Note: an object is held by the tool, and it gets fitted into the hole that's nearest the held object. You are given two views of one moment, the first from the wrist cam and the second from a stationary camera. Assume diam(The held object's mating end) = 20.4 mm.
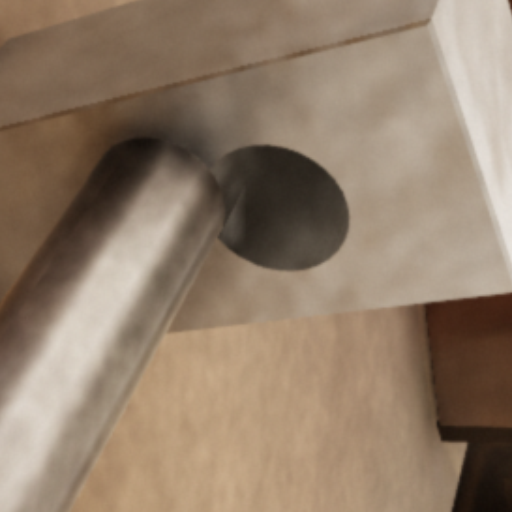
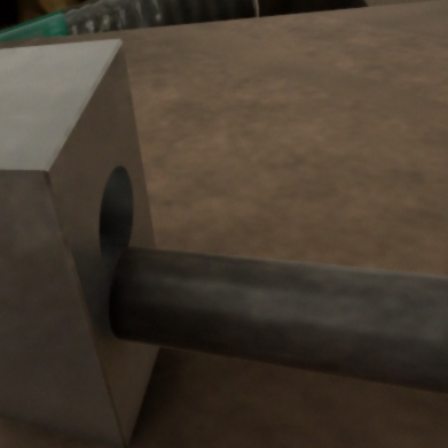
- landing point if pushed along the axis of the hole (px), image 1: (161, 192)
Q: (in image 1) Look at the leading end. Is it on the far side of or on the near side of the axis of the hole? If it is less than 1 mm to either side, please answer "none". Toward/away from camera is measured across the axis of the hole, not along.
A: far side
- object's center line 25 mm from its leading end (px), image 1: (94, 302)
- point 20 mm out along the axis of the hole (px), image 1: (232, 300)
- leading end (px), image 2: (124, 292)
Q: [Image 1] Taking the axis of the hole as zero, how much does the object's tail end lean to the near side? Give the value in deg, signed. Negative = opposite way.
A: 1
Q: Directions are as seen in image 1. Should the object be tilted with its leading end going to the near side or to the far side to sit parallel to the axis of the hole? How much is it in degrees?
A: 1° to the near side
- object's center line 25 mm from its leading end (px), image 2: (248, 309)
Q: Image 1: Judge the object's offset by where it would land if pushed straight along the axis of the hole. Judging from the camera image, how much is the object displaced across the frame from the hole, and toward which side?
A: 15.2 mm toward the left
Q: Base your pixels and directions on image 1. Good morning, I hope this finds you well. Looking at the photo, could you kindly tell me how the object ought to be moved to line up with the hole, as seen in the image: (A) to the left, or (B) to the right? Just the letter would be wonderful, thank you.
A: B
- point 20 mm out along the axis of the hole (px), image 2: (219, 223)
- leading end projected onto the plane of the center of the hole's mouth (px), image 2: (120, 291)
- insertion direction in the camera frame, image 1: [0.39, -0.65, 0.66]
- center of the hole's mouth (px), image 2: (117, 218)
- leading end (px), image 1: (160, 196)
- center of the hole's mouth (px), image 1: (274, 210)
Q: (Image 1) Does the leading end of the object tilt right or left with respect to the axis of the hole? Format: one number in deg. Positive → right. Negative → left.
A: 1
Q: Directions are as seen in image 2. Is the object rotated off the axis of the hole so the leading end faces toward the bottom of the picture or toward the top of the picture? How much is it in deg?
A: 1° up
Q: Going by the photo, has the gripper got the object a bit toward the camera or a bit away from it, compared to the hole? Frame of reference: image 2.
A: A bit away from the camera, 6.5 mm.
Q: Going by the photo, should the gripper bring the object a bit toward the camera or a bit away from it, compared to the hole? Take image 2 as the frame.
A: A bit toward the camera, 6.5 mm.
